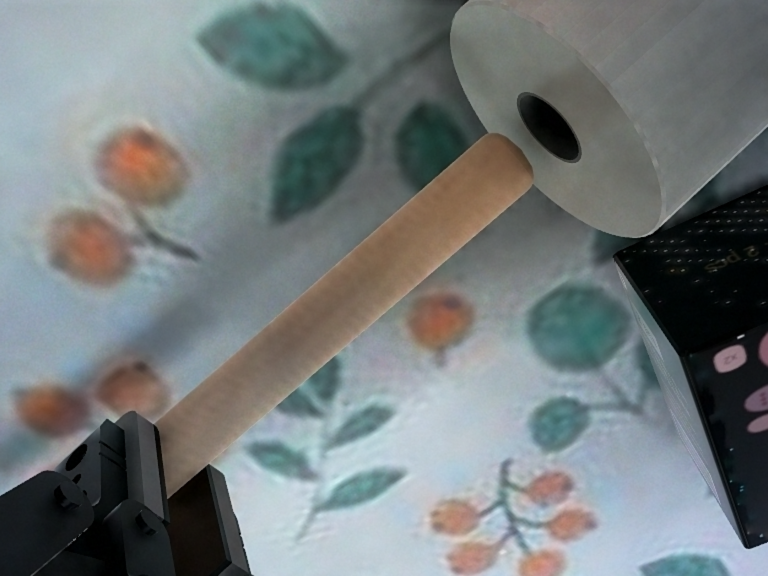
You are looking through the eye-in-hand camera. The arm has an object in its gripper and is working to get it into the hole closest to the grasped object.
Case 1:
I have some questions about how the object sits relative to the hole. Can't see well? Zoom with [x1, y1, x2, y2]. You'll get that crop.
[370, 10, 650, 290]
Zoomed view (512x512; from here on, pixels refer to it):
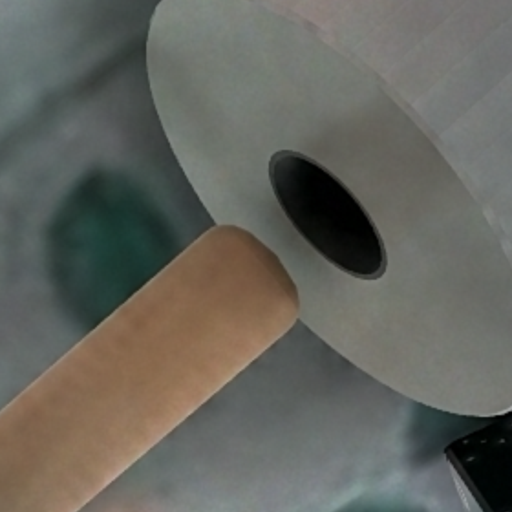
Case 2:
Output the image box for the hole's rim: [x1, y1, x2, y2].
[273, 156, 381, 274]
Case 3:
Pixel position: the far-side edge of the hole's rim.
(304, 235)
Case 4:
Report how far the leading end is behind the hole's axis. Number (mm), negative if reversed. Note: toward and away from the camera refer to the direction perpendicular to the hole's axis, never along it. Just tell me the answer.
11
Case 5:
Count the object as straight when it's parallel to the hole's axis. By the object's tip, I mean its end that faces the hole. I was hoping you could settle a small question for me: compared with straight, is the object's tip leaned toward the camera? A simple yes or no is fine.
Yes
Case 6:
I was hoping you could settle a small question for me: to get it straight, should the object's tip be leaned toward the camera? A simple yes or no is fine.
No
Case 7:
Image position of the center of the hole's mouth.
(326, 216)
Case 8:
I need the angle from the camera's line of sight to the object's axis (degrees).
83.9
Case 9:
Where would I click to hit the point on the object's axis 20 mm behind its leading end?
(149, 365)
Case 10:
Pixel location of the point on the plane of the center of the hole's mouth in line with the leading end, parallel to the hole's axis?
(296, 236)
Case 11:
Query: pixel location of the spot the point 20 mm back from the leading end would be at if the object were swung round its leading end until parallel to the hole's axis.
(154, 362)
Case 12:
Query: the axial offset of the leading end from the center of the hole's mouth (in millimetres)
3
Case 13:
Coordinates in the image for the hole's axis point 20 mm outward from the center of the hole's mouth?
(198, 329)
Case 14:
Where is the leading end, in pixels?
(276, 255)
